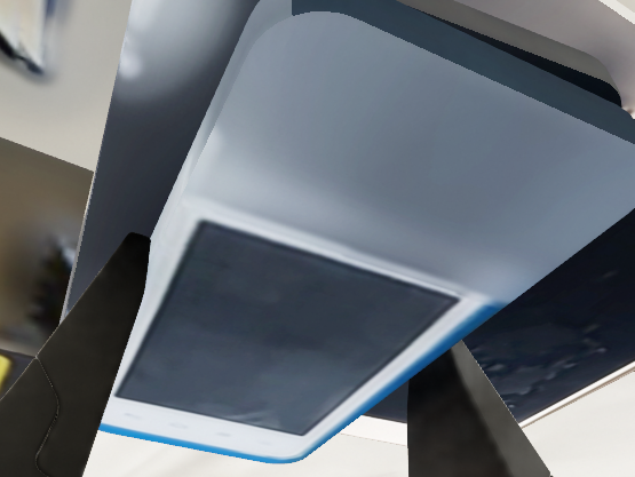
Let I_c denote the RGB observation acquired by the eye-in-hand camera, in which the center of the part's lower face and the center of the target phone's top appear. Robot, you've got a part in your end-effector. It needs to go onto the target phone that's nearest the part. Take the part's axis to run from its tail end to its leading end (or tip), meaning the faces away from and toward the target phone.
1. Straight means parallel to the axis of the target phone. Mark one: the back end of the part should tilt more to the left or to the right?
right
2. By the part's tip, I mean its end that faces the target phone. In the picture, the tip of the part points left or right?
right
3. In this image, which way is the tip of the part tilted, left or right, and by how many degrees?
Right, 2 degrees
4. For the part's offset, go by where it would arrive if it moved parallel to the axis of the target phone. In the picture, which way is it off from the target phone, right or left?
right
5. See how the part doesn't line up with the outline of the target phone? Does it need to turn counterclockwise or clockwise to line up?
counterclockwise
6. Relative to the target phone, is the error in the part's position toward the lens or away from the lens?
Toward the lens
